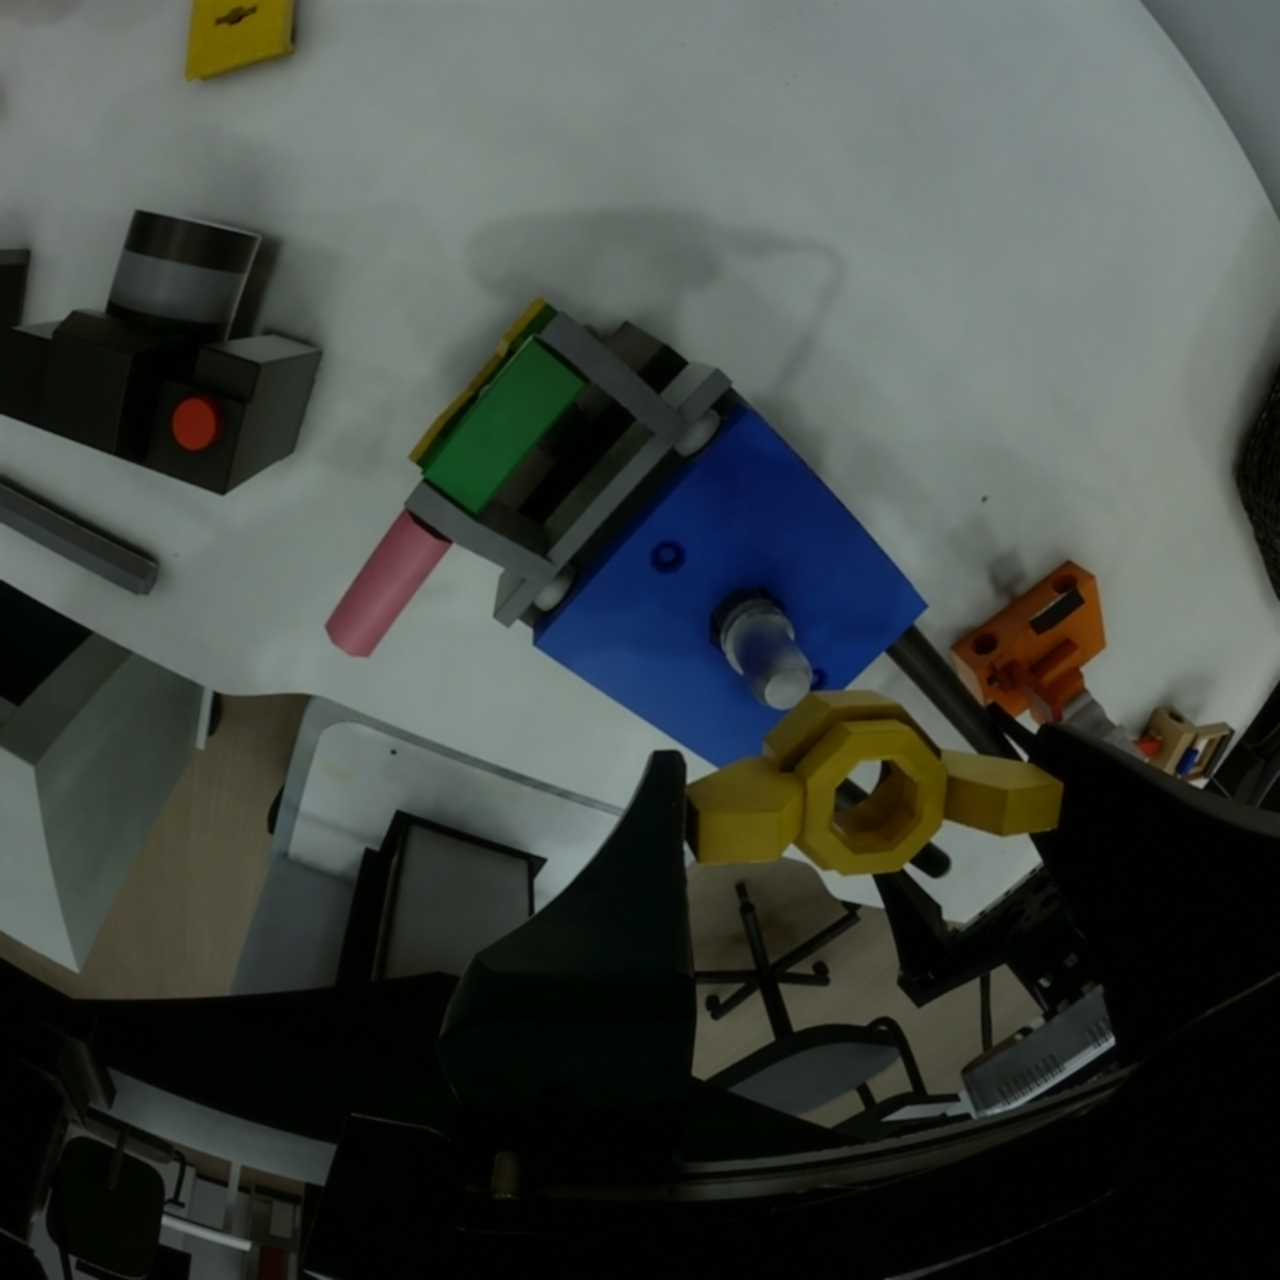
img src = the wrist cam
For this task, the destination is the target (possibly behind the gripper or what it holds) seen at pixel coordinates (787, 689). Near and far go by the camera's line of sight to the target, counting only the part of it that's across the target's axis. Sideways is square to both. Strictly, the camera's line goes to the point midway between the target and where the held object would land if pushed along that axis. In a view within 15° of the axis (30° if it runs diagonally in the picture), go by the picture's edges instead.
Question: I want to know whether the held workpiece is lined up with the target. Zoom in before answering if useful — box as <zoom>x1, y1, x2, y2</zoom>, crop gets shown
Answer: <zoom>640, 600, 1000, 960</zoom>
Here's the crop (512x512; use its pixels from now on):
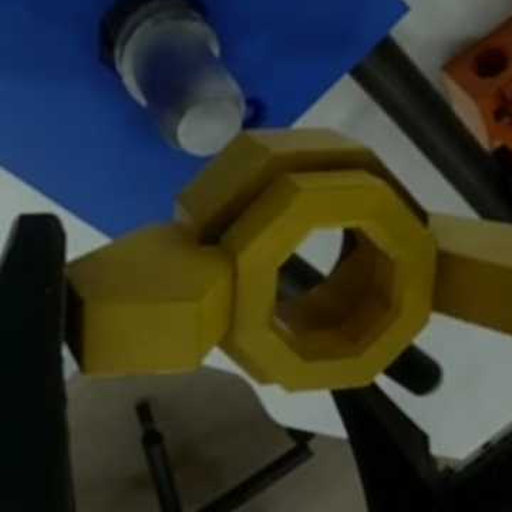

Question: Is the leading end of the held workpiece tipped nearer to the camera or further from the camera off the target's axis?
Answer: further

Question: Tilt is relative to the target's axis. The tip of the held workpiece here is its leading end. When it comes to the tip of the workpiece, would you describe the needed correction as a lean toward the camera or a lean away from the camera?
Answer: Toward

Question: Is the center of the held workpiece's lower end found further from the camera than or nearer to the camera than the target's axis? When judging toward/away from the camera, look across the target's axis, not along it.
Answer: further
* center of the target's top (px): [210, 127]
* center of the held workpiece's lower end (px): [278, 235]
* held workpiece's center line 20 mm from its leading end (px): [321, 275]
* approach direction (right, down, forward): [-0.14, -0.48, 0.87]
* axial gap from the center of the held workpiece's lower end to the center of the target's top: 26 mm
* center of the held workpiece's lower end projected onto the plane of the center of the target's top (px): [224, 144]
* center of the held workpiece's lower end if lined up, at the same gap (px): [264, 218]
